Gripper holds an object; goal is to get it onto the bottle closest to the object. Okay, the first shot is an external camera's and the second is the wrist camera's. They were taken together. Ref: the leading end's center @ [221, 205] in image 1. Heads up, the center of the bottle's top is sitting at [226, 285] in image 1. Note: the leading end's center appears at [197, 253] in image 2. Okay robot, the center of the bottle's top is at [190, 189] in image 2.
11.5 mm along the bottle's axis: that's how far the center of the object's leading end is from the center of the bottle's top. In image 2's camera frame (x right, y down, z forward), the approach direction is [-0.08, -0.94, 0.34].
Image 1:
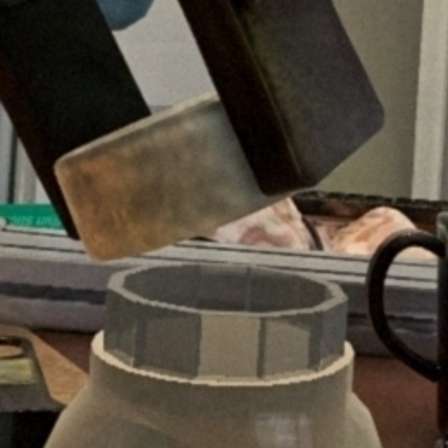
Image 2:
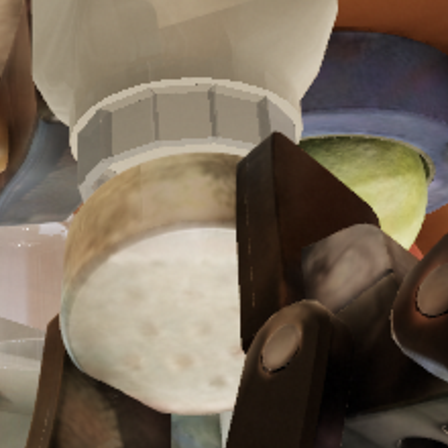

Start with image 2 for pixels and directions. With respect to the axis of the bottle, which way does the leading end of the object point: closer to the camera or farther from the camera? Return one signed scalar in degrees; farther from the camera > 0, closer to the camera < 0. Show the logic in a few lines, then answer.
If it were straight, the object would be seen about 69° from end-on
It's seen about 44° from end-on
Its rear end leans 69 - 44 = 25° closer to the camera, so its leading end points farther from the camera
=> +25
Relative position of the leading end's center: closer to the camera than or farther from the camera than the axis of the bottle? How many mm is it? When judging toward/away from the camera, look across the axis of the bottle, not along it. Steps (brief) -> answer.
Image 2: leading end at [197, 253], bottle at [190, 189]
Image 1: leading end at [221, 205], bottle at [226, 285]
Let g be the gap along the axis, d the offset away from image 2's camera, and s the offset to the right in image 2
s ≈ 0.3 mm
In image 2 it looks 9.8 mm out along the axis: 0.91 g + 0.42 d = 9.8
In image 1 it looks -1.6 mm across the axis (right is positive): 1.0 d - 0.05 s = -1.6
Solving: g = 11.5 mm, d = -1.6 mm
=> closer, 1.6 mm
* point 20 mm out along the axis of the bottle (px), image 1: [235, 149]
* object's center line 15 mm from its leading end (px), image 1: [184, 111]
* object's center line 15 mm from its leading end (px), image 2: [202, 326]
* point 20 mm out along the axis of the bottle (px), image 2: [199, 309]
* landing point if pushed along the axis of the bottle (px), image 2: [191, 185]
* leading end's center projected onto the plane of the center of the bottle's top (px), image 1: [216, 284]
